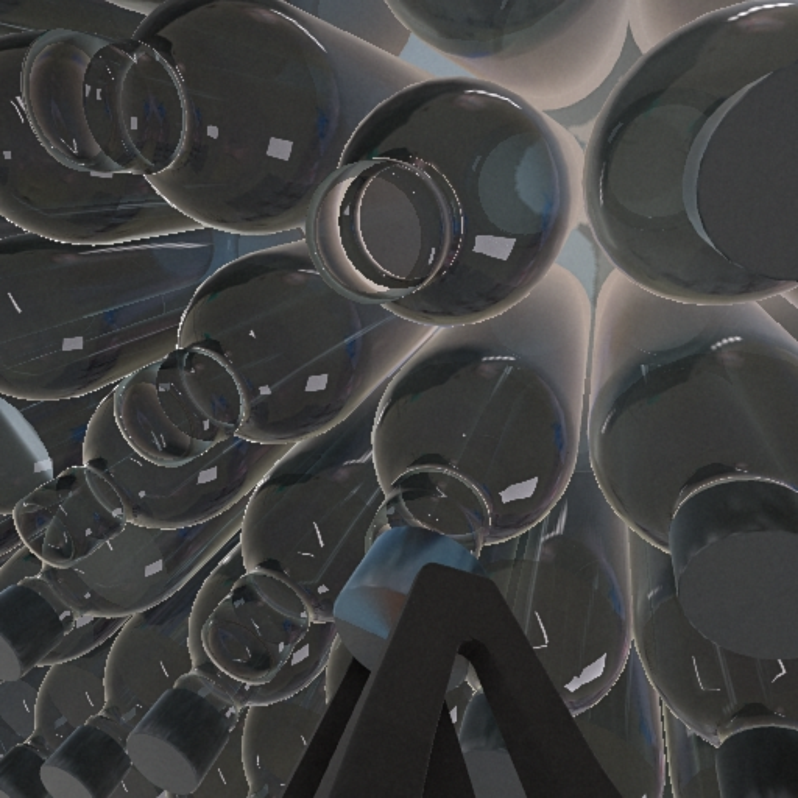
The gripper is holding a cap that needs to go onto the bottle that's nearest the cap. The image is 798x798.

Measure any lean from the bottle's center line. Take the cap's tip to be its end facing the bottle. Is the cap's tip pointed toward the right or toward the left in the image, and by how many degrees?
Toward the right, 3°
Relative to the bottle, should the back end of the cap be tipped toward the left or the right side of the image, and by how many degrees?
Toward the right side, 3 degrees
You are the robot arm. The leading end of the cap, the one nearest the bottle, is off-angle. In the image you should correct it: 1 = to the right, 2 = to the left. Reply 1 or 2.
2
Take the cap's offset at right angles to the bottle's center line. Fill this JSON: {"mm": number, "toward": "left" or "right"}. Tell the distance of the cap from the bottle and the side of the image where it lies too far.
{"mm": 4, "toward": "right"}
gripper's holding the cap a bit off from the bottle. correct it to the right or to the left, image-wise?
to the left
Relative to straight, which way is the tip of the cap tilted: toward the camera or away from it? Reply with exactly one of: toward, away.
toward
